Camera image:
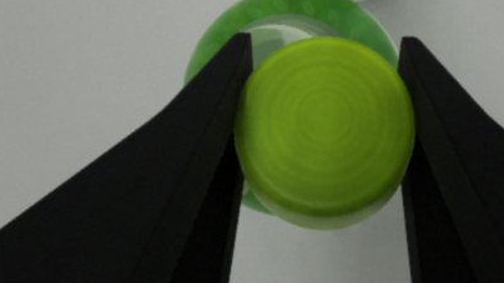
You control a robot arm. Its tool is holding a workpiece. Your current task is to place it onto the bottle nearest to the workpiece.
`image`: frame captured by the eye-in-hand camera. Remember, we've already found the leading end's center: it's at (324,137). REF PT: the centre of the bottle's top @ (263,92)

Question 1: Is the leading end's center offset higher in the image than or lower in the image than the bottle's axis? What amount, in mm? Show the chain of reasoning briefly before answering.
Leading end at (324,137), bottle at (263,92)
Gap along the axis ≈ 11.4 mm
Pushed straight on, it lands at (328,134)
Its miss has a component of 42.4 px down in the image
Scale that way ≈ 5.23 px/mm
Offset = 42.4 / 5.23 = 8.1 mm
Answer: lower, 8.1 mm
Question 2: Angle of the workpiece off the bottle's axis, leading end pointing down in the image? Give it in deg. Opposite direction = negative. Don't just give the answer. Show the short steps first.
Leading end at (324,137)
10 mm back along its center line: (324,119)
If it were straight, that would be at (320,140)
The difference has a component of 20.9 px up in the image
At about 6.43 px/mm, that's 20.9 / 6.43 = 3.3 mm
Its rear end leans asin(3.3 / 10) = 19° that way, so its leading end points down in the image
Answer: +19
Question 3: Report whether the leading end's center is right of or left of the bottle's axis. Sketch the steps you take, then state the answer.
Leading end at (324,137), bottle at (263,92)
Gap along the axis ≈ 11.4 mm
Pushed straight on, it lands at (328,134)
Its miss has a component of 65.5 px right
Scale that way ≈ 5.04 px/mm
Offset = 65.5 / 5.04 = 13.0 mm
Answer: right
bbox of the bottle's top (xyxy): [199, 28, 327, 159]
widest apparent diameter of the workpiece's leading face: 173 px
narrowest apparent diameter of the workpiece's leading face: 171 px
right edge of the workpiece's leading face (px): (409,139)
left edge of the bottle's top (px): (199,92)
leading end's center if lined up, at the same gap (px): (253,90)
